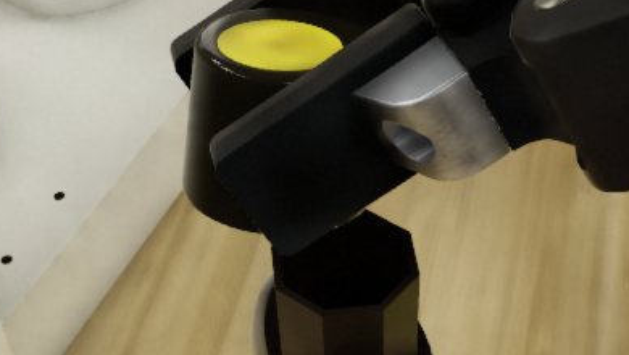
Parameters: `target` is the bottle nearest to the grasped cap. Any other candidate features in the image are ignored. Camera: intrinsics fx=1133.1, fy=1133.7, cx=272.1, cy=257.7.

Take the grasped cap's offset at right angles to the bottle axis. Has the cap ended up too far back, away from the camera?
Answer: Yes
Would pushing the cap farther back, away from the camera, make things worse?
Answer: Yes
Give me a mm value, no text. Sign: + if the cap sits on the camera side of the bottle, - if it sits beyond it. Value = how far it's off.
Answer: -6.6
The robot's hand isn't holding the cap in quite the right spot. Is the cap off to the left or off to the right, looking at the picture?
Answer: It's off to the left.
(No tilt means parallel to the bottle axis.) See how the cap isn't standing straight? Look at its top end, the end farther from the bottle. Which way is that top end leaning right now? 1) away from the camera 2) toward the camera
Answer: 1
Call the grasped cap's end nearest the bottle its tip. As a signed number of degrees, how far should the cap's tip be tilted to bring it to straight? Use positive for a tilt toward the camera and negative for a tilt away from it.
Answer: -13°
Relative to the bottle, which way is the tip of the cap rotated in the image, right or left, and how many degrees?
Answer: Left, 7 degrees
